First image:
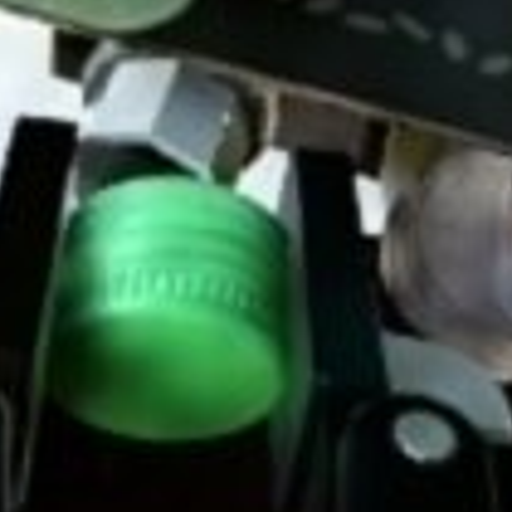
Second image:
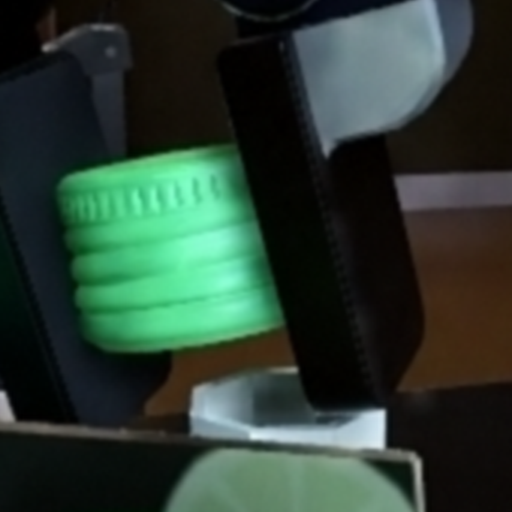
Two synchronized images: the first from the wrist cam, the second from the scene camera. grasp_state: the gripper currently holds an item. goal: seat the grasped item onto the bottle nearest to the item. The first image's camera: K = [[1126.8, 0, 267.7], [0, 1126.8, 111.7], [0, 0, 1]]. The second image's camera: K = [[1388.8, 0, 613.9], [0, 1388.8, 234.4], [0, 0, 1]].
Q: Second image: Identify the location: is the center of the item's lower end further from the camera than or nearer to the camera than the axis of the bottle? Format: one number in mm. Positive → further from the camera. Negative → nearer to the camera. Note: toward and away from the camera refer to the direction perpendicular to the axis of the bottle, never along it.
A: -0.2

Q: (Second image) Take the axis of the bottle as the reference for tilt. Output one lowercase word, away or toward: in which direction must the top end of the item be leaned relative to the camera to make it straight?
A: toward

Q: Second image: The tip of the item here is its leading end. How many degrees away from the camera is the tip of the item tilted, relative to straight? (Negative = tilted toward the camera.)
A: -7.8°

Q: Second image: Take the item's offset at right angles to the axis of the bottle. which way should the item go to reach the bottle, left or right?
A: right

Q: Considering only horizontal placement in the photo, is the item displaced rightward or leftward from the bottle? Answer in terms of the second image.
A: It's displaced leftward.

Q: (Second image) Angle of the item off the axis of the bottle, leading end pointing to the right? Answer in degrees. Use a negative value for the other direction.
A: +10.3

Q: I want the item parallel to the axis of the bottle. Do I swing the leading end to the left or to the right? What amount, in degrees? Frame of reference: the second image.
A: 10.3 deg left
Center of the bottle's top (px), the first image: [140, 195]
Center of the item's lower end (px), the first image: [175, 245]
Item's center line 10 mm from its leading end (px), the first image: [170, 322]
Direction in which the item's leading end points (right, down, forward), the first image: [-0.01, -0.71, 0.71]
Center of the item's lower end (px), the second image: [219, 323]
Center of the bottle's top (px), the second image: [287, 398]
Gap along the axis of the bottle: 8.4 mm
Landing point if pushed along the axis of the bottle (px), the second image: [219, 401]
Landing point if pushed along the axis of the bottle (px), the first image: [194, 193]
